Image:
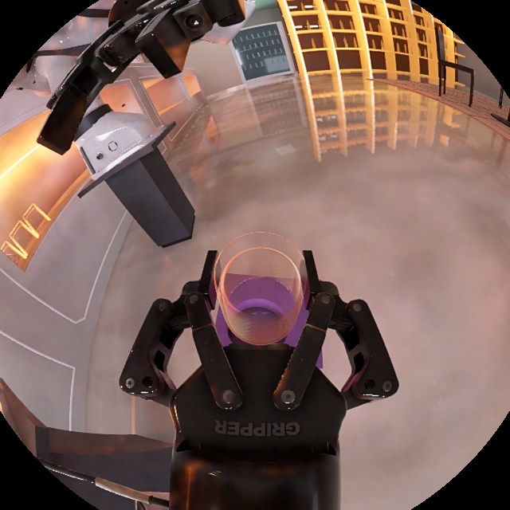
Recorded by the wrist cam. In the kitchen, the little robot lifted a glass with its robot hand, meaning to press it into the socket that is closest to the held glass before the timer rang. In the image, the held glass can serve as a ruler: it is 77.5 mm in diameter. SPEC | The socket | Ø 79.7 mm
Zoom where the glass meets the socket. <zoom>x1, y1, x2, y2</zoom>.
<zoom>160, 170, 370, 380</zoom>
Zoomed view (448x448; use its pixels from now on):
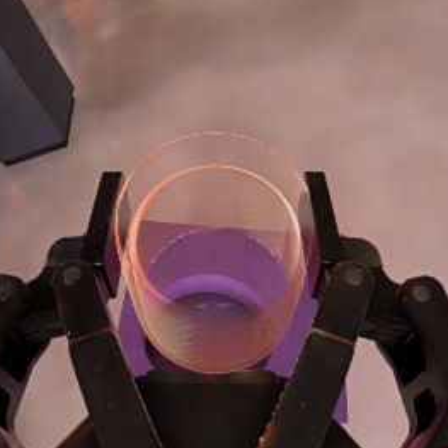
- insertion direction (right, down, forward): [-0.03, 0.69, 0.73]
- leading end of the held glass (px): (215, 295)
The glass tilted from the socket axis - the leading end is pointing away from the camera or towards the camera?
away
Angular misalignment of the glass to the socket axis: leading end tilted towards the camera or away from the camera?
away
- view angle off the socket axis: 24°
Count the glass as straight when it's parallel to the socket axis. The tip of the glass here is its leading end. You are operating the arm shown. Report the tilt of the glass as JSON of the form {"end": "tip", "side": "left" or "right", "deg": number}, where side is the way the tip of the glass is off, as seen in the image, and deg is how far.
{"end": "tip", "side": "right", "deg": 2}
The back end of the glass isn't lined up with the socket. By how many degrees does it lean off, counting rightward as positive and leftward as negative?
-2°
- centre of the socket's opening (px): (208, 330)
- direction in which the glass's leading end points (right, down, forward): [0.03, 0.51, 0.86]
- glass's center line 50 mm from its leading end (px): (215, 261)
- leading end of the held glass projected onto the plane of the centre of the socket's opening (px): (210, 336)
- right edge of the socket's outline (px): (275, 336)
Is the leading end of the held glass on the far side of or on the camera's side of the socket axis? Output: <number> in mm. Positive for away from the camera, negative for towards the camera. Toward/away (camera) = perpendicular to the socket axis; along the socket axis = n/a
-4
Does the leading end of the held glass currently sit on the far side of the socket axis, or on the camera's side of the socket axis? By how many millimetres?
camera's side, 4 mm
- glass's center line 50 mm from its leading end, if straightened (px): (222, 236)
